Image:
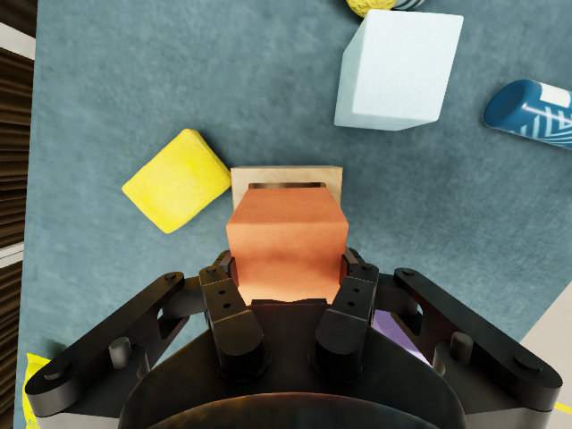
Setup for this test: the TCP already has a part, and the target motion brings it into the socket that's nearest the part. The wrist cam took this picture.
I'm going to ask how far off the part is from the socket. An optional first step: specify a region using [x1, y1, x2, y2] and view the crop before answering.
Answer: [200, 140, 340, 280]
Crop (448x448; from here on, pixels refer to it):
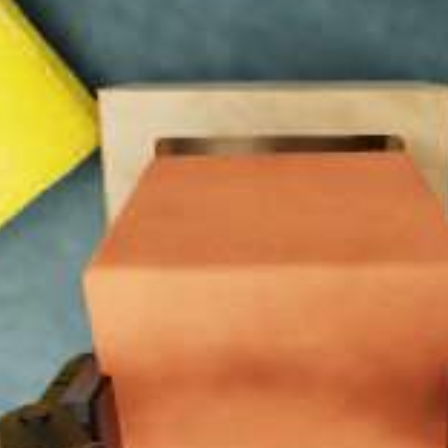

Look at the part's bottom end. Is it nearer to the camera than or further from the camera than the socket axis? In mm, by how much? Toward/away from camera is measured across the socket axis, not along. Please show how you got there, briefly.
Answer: Leading end at (281, 267), socket at (279, 255)
Gap along the axis ≈ 12.2 mm
Pushed straight in, it lands at (281, 255)
Its miss has a component of 0.6 px nearer to the camera
Scale that way ≈ 3.11 px/mm
Offset = 0.6 / 3.11 = 0.2 mm
Answer: 0.2 mm nearer

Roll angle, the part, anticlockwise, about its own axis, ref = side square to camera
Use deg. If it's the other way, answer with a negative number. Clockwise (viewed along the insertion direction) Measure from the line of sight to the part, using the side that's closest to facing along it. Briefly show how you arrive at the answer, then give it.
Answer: Across its leading end, its midline runs from (162, 269) to (401, 264)
Square to the camera, that would run from (162, 269) to (401, 264)
So it's rolled about 0°
Answer: 0

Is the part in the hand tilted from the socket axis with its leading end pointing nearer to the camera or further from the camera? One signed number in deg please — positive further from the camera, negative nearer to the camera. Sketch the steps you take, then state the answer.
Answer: If it were straight, the part would be seen about 18° from end-on
It's seen about 27° from end-on
Its back end leans 27 - 18 = 9° further from the camera, so its leading end points nearer to the camera
Answer: -9

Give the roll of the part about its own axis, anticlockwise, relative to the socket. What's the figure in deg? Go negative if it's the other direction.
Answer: 1

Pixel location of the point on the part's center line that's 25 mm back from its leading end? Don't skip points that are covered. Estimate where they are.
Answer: (282, 311)

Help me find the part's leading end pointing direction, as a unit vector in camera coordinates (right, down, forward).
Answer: [0.00, -0.41, 0.91]

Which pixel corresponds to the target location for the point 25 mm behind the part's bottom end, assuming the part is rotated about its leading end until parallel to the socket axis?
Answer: (282, 296)
